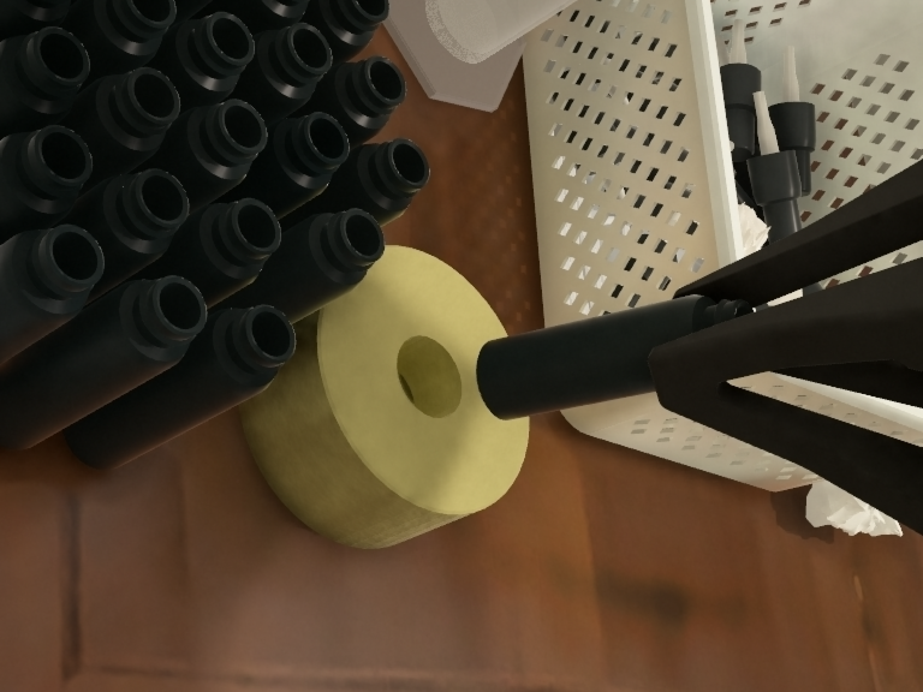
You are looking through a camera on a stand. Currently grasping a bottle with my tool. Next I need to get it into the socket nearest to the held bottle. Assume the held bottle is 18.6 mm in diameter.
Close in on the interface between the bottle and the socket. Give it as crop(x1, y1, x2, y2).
crop(300, 210, 670, 580)
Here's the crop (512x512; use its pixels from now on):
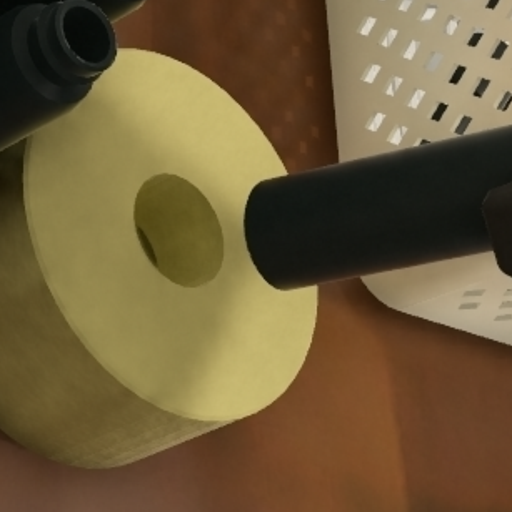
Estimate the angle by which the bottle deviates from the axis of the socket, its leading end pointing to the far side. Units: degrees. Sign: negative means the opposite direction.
-6.2
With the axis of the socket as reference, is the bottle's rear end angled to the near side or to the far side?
far side
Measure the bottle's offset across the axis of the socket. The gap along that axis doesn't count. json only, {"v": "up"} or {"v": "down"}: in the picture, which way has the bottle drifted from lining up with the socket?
{"v": "down"}
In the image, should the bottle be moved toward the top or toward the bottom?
Top
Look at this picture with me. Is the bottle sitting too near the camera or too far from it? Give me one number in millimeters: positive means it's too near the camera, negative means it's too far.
+8.5 mm
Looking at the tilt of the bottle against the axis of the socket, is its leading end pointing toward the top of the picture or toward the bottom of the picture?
up
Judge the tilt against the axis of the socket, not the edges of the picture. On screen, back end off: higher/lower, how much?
Lower, 11.1°
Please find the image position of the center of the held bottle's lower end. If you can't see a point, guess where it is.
(273,235)
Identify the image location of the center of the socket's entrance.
(179,230)
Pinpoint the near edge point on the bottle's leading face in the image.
(244,251)
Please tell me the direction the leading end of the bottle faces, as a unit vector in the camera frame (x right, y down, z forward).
[-0.81, 0.18, 0.56]
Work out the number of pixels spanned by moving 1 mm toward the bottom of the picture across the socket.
5.7
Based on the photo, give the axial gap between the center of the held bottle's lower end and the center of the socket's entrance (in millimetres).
25.9
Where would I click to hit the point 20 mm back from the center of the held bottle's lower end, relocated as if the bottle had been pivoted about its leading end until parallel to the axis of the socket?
(360,195)
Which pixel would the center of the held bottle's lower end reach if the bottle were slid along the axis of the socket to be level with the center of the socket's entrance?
(168,284)
